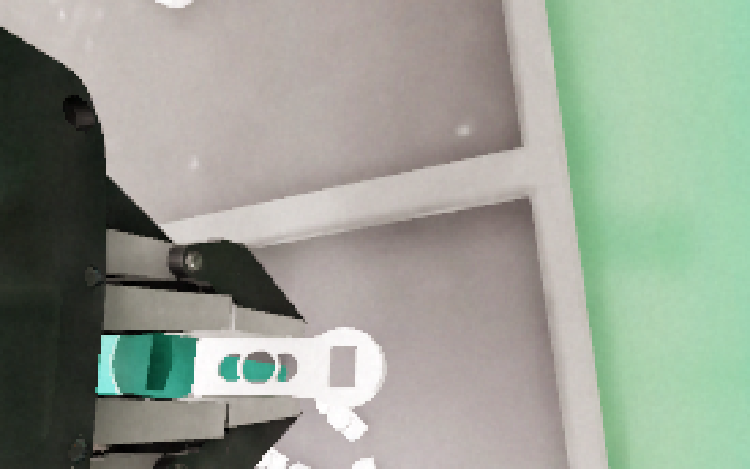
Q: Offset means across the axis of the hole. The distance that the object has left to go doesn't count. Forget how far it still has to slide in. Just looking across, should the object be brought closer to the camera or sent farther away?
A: farther away

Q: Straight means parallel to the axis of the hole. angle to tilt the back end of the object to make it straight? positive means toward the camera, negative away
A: +15°

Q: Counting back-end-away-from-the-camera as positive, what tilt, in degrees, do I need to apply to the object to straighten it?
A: -15 degrees

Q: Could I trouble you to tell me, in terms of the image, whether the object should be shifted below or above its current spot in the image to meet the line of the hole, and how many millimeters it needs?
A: Above, 2.2 mm

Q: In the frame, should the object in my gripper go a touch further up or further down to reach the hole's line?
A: up
